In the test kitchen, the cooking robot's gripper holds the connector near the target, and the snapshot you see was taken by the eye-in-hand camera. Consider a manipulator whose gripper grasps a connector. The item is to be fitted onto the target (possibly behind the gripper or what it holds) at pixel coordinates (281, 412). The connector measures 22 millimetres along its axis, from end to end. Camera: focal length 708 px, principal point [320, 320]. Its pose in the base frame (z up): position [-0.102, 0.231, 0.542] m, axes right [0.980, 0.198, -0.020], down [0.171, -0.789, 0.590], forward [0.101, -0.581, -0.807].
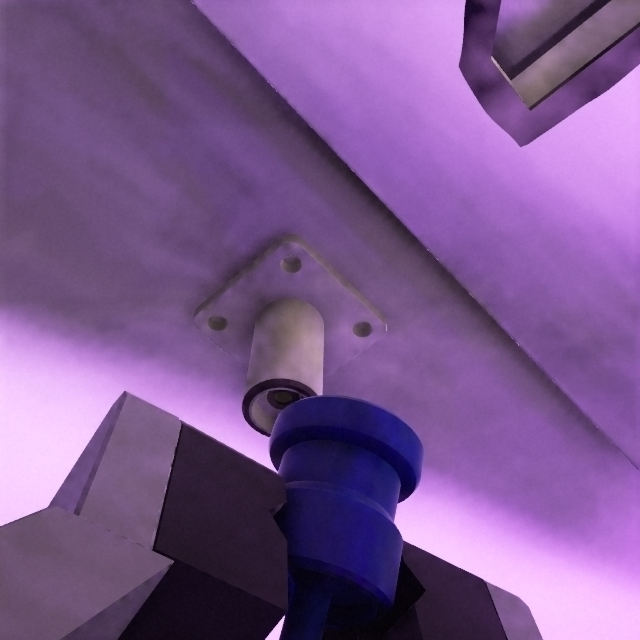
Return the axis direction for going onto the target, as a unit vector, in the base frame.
[0.00, 0.00, -1.00]

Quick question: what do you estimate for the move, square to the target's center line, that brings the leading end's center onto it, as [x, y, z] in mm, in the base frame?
[-5.8, -5.5, 0.0]

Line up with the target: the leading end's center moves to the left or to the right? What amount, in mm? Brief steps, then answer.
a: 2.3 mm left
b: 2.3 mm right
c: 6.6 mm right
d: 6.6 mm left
Leading end at [349, 439], target at [281, 412]
Gap along the axis ≈ 7.8 mm
Pushed straight on, it lands at [348, 382]
Its miss has a component of 65.0 px to the right
Scale that way ≈ 9.81 px/mm
Offset = 65.0 / 9.81 = 6.6 mm
Answer: d

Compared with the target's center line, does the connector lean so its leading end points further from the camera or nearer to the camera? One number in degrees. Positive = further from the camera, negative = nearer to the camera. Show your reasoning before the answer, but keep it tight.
If it were straight, the connector would be seen about 46° from end-on
It's seen about 58° from end-on
Its rear end leans 58 - 46 = 12° further from the camera, so its leading end points nearer to the camera
Answer: -12

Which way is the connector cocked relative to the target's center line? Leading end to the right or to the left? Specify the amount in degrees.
right, 12°

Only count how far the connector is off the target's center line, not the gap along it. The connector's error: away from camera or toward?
Toward the camera.

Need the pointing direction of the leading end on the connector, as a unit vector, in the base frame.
[0.17, 0.24, -0.96]
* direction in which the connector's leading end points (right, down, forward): [0.23, -0.72, 0.65]
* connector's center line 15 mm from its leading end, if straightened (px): [351, 585]
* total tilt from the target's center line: 17°
